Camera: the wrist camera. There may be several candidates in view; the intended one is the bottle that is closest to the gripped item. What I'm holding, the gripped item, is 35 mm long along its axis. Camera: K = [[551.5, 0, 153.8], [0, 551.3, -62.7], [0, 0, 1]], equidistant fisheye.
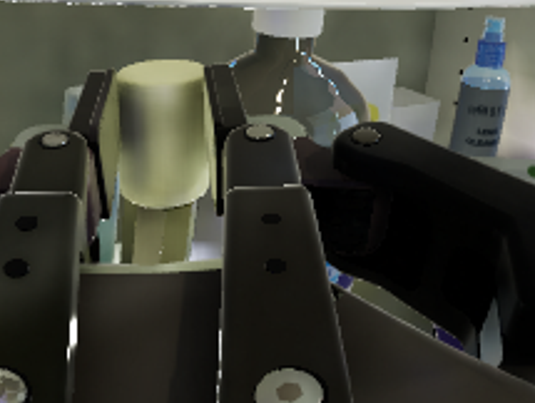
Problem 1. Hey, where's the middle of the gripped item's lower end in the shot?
(164, 188)
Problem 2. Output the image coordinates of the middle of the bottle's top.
(161, 193)
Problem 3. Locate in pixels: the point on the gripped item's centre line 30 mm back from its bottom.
(160, 88)
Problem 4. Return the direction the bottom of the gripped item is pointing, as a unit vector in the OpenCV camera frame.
[0.04, 1.00, 0.04]
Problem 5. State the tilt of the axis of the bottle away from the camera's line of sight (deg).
63°
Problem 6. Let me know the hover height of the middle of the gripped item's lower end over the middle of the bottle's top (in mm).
2.8 mm
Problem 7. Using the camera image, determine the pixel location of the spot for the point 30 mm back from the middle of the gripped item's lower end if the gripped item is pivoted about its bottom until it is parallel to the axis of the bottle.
(174, 87)
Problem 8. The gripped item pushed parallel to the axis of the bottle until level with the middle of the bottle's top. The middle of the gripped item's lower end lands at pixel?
(163, 196)
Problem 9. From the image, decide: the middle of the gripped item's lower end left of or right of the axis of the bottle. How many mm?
Right, 0.6 mm
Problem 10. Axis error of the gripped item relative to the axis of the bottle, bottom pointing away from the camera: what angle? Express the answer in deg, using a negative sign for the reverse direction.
2
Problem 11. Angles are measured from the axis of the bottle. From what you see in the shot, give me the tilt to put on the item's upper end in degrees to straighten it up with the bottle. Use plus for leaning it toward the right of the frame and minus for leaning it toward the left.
7°
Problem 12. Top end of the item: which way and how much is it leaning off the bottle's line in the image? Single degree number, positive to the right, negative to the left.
-7°
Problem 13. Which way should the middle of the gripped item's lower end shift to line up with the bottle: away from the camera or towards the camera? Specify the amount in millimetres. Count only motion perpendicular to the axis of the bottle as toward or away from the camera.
Away, 2.0 mm
